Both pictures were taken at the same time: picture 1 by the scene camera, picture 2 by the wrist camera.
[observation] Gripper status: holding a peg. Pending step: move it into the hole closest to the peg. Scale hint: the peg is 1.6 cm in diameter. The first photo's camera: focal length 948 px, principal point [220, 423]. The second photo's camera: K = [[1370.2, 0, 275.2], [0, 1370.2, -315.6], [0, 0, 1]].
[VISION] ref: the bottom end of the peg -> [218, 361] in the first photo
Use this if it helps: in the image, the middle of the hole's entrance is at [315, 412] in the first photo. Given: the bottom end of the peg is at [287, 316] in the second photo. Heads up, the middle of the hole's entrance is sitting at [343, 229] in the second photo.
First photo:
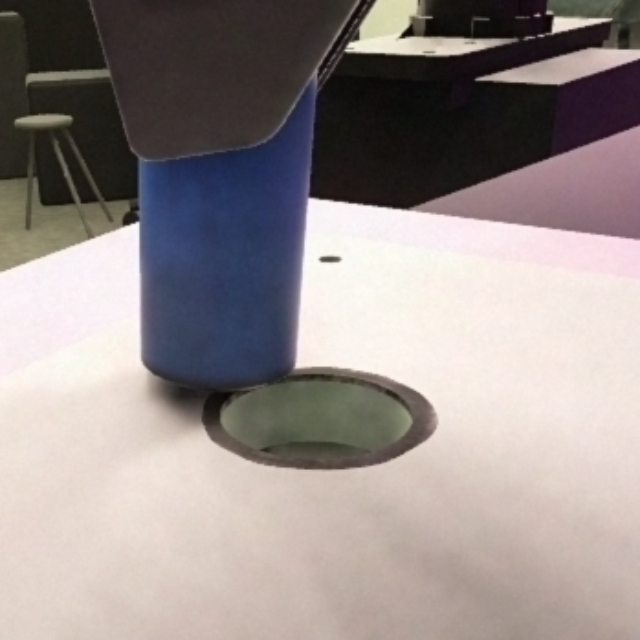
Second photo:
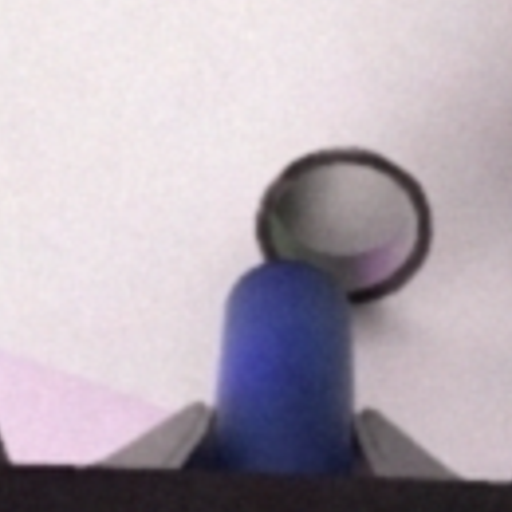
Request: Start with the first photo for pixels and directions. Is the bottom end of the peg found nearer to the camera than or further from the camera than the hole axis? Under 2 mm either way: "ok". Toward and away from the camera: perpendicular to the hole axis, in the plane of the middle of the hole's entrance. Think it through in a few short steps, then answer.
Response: The first photo: leading end at [218, 361], hole at [315, 412]
The second photo: leading end at [287, 316], hole at [343, 229]
Let g be the gap along the axis, d the offset away from the first photo's camera, and s the offset to the right in the first photo
s ≈ -9.5 mm
In the first photo it looks 5.2 mm out along the axis: 0.9 g + 0.44 d + 0.03 s = 5.2
In the second photo it looks -7.6 mm across the axis (right is positive): -0.99 d - 0.12 s = -7.6
Solving: g = 1.8 mm, d = 8.8 mm
=> further

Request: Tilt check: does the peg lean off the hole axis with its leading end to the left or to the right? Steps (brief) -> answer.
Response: Leading end at [218, 361]
20 mm back along its center line: [224, 163]
If it were straight, that would be at [211, 163]
The difference has a component of 13.6 px to the right
At about 10.72 px/mm, that's 13.6 / 10.72 = 1.3 mm
Its tail end leans asin(1.3 / 20) = 4° that way, so its leading end points to the left
=> left

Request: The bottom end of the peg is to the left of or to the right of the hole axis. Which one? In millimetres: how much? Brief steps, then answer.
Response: Leading end at [218, 361], hole at [315, 412]
Gap along the axis ≈ 1.7 mm
Pushed straight in, it lands at [218, 376]
Its miss has a component of 95.8 px to the left
Scale that way ≈ 10.1 px/mm
Offset = 95.8 / 10.1 = 9.5 mm
=> left, 9.5 mm
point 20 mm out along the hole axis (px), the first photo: [318, 202]
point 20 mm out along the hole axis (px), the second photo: [350, 340]
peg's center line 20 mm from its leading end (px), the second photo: [283, 428]
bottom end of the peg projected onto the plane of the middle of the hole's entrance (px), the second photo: [288, 307]

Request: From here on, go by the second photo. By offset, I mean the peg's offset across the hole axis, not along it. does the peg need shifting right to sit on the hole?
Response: yes

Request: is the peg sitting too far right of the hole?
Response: no
